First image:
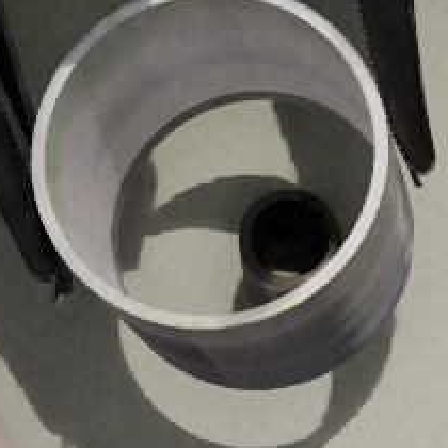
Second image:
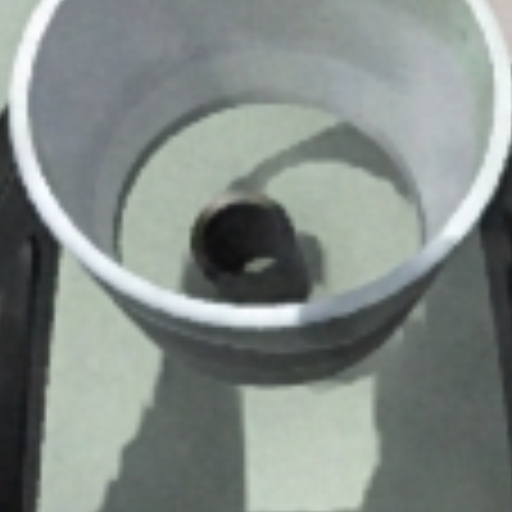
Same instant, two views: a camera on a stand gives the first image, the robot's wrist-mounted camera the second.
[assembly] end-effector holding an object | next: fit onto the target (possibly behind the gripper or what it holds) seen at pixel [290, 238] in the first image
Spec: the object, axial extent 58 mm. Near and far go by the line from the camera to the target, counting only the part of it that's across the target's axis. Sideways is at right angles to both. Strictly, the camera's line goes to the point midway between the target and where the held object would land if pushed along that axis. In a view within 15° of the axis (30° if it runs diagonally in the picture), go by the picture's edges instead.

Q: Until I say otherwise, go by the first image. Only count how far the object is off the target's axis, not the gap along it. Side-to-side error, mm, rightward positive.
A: -5.2 mm
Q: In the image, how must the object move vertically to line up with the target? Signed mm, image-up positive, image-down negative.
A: +0.8 mm
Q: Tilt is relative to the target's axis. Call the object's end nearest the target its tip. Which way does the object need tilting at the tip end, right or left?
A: Left
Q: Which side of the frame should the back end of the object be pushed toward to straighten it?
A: Right
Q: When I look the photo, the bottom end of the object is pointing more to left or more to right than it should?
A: right
